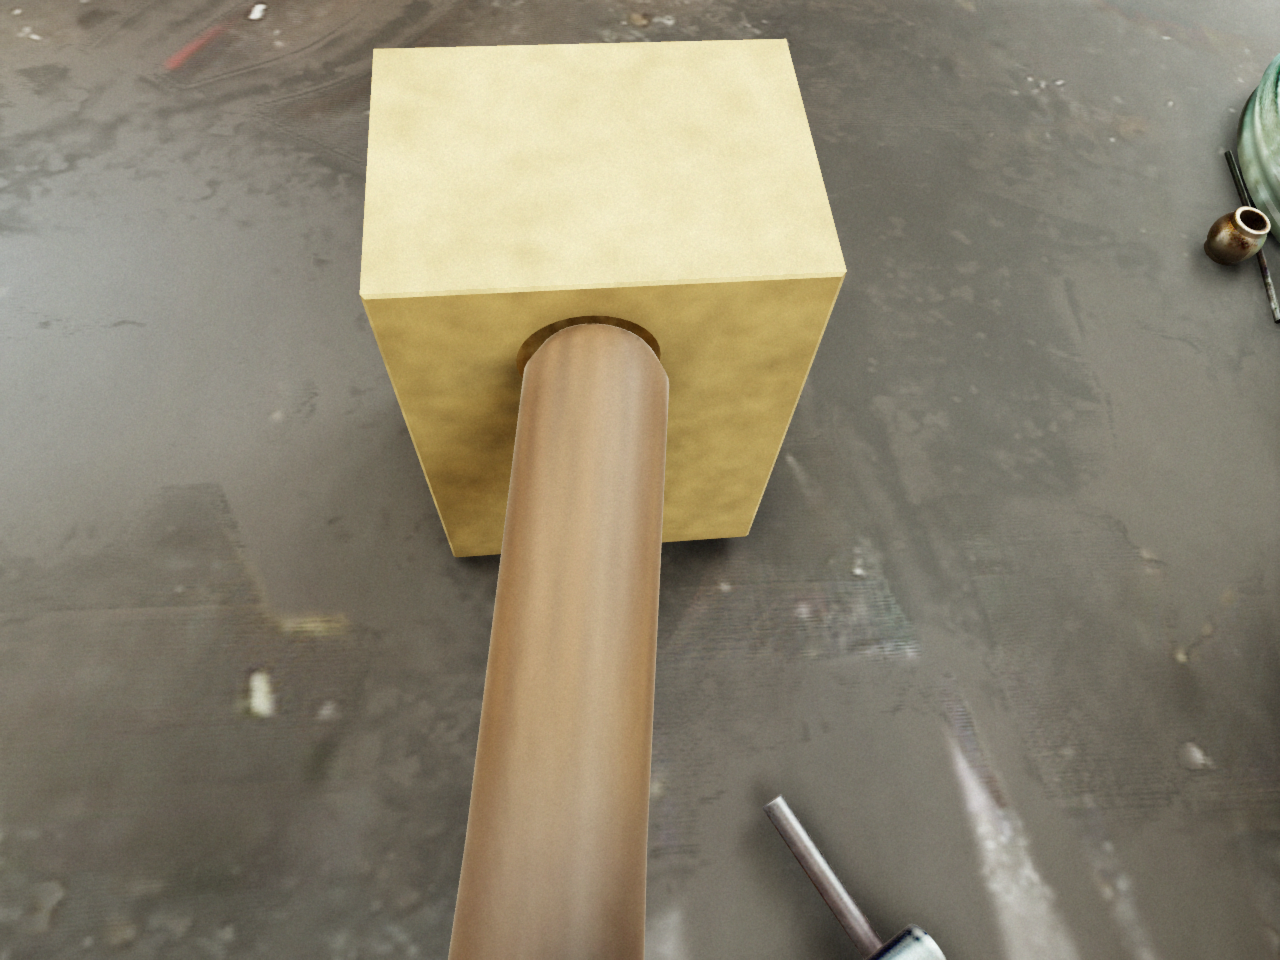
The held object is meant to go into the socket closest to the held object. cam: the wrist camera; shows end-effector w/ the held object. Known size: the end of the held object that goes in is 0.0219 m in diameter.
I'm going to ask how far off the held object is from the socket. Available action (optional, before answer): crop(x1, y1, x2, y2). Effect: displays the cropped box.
crop(270, 130, 890, 750)
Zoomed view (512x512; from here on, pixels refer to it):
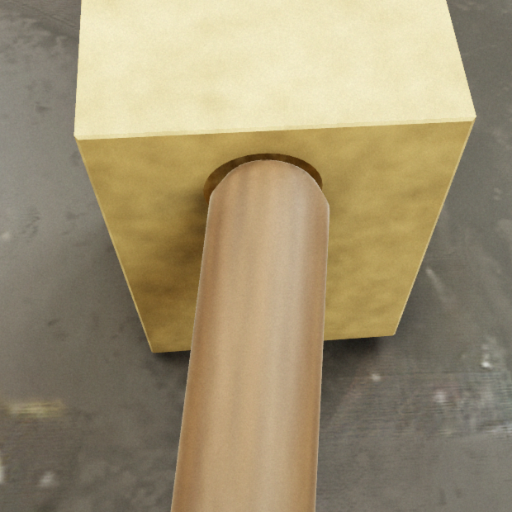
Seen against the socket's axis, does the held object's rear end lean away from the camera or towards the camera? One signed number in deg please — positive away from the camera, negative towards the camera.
-1
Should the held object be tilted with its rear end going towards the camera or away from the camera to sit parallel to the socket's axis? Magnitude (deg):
away, 1°
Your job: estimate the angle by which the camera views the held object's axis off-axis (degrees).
54°
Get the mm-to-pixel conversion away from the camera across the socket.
3.0
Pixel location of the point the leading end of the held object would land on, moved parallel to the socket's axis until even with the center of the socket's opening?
(270, 177)
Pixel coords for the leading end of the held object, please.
(271, 186)
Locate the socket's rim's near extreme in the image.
(259, 153)
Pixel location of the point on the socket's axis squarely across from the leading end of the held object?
(264, 199)
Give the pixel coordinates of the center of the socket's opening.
(263, 190)
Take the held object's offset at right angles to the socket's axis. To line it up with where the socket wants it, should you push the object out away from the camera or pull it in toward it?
Push out
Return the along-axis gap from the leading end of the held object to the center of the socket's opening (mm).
2.1 mm
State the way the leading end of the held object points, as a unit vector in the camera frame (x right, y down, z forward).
[0.05, -0.88, 0.48]
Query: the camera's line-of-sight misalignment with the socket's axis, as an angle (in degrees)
55°
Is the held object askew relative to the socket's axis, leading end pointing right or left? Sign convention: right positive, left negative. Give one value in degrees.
+8
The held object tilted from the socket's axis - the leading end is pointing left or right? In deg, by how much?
right, 8°
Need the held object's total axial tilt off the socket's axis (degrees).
9°
